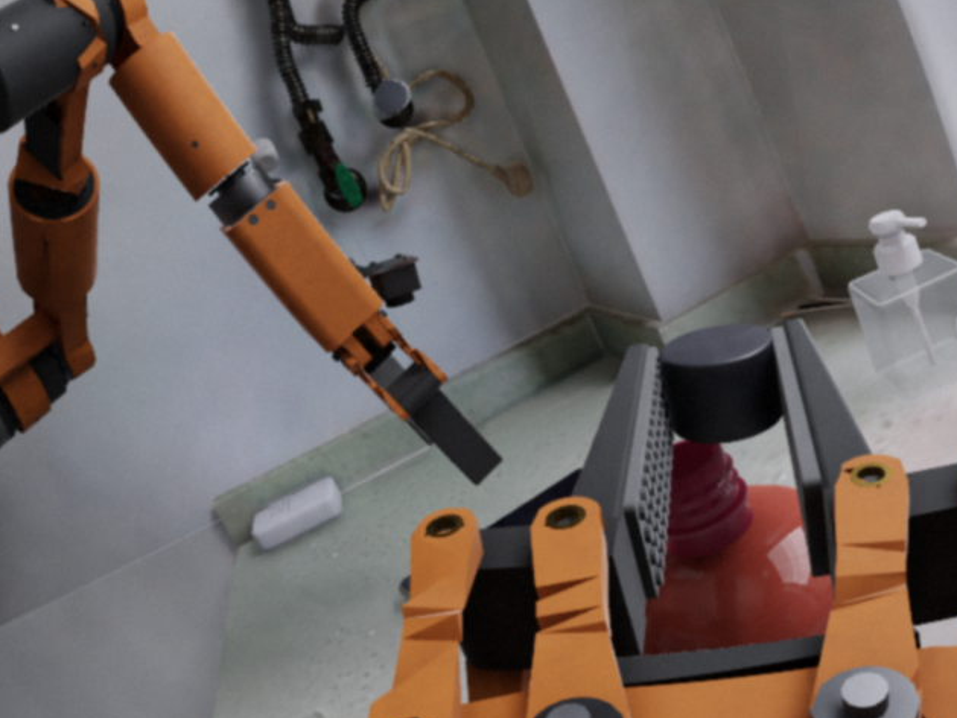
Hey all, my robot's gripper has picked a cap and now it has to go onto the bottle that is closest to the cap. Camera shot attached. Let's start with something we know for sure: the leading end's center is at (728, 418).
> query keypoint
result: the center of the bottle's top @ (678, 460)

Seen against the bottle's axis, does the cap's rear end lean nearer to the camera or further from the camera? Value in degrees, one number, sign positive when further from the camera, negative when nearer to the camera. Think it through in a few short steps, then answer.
If it were straight, the cap would be seen about 66° from end-on
It's seen about 65° from end-on
Its rear end leans 66 - 65 = 1° nearer to the camera, so its leading end points further from the camera
=> -1
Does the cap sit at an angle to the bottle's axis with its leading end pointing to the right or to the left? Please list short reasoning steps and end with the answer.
Leading end at (728, 418)
10 mm back along its center line: (721, 378)
If it were straight, that would be at (712, 380)
The difference has a component of 8.9 px to the right
At about 4.46 px/mm, that's 8.9 / 4.46 = 2.0 mm
Its rear end leans asin(2.0 / 10) = 12° that way, so its leading end points to the left
=> left
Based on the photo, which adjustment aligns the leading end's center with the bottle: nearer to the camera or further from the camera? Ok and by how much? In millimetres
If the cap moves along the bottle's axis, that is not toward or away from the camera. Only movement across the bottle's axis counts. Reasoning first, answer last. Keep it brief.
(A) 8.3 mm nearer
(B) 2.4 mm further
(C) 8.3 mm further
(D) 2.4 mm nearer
Leading end at (728, 418), bottle at (678, 460)
Gap along the axis ≈ 9.1 mm
Pushed straight on, it lands at (741, 450)
Its miss has a component of 15.3 px nearer to the camera
Scale that way ≈ 1.84 px/mm
Offset = 15.3 / 1.84 = 8.3 mm
=> C
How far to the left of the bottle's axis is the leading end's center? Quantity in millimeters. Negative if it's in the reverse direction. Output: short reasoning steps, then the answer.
Leading end at (728, 418), bottle at (678, 460)
Gap along the axis ≈ 9.1 mm
Pushed straight on, it lands at (741, 450)
Its miss has a component of 61.7 px to the right
Scale that way ≈ 4.22 px/mm
Offset = 61.7 / 4.22 = 14.6 mm
=> -14.6
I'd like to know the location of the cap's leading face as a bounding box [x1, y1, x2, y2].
[672, 394, 784, 444]
